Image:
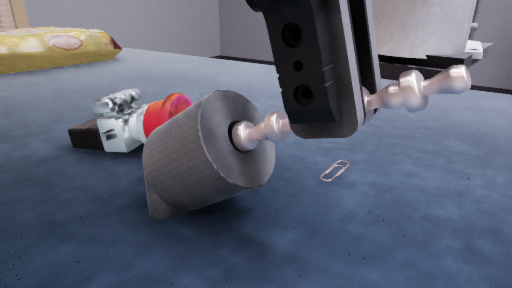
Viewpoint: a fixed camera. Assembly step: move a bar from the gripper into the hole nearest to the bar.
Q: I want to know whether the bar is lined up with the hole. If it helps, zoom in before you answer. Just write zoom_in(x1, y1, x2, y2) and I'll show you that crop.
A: zoom_in(190, 80, 300, 190)
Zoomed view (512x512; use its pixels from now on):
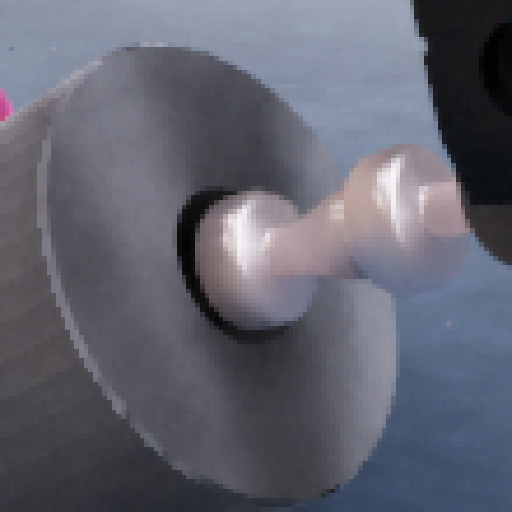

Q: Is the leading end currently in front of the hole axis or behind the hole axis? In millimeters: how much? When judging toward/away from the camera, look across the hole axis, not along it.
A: 3 mm in front

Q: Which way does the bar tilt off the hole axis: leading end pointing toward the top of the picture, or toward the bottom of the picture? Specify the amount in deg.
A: 9° up

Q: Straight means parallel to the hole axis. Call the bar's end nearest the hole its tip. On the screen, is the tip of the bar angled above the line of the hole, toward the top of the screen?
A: Yes

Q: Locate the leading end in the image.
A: (238, 265)

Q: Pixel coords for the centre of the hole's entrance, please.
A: (238, 266)

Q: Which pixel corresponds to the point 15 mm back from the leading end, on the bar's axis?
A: (377, 228)

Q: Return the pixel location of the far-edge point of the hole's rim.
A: (284, 243)

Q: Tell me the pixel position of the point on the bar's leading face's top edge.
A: (215, 200)

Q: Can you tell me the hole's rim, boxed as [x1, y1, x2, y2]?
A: [175, 188, 296, 345]

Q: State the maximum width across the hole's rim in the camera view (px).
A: 168

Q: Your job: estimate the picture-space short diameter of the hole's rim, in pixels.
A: 106

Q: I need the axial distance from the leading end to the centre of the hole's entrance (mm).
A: 2

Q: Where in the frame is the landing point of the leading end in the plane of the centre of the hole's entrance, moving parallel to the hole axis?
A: (220, 274)

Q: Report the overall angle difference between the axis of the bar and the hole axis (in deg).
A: 9
